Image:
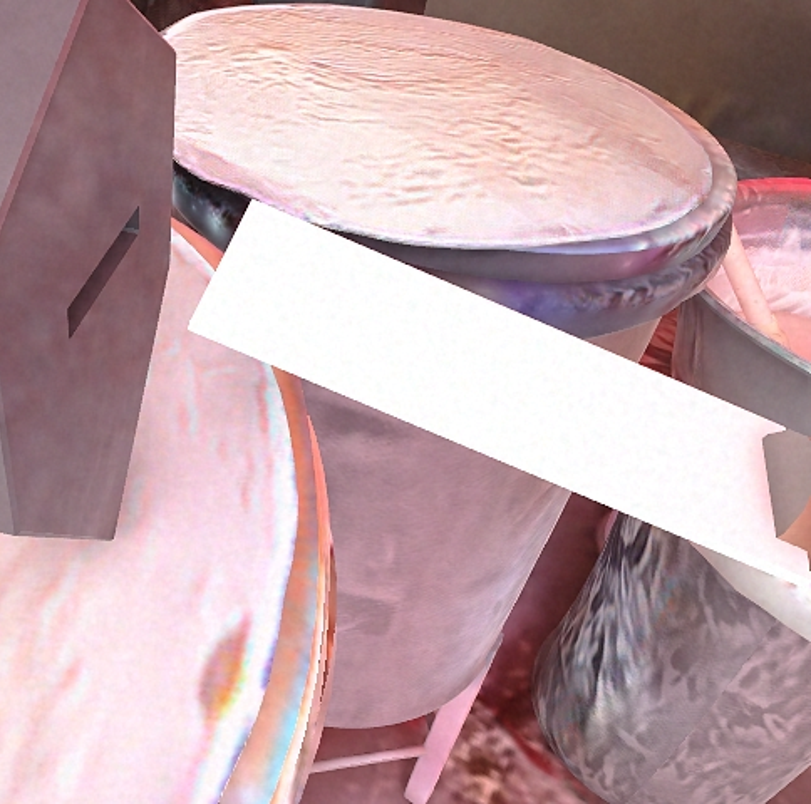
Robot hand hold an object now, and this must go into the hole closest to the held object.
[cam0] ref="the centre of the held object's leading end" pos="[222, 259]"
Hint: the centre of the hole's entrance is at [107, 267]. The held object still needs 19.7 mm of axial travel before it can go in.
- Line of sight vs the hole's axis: 73 deg
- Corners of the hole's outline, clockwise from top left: [139, 204], [139, 233], [69, 340], [67, 309]
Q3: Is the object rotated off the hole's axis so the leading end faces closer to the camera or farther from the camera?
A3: Closer
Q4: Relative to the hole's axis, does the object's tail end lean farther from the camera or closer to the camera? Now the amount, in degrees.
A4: Farther, 6 deg
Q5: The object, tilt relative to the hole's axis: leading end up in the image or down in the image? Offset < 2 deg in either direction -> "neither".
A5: Up
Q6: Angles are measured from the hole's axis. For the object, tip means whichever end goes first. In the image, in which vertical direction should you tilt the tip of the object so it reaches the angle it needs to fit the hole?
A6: Down
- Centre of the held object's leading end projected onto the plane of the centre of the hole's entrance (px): [95, 234]
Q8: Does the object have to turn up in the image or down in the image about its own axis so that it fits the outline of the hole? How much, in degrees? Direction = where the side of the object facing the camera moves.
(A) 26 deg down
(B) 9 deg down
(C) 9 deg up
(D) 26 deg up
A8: C
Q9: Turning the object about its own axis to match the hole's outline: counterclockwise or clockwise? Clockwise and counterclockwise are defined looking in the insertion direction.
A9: Clockwise
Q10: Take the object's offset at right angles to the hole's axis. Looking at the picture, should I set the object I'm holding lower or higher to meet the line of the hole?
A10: lower
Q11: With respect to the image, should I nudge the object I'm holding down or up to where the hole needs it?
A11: down
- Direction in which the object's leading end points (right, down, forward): [-0.92, -0.40, -0.06]
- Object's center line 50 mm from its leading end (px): [524, 392]
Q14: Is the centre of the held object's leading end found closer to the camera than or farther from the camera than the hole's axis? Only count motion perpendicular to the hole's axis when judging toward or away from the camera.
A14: Closer
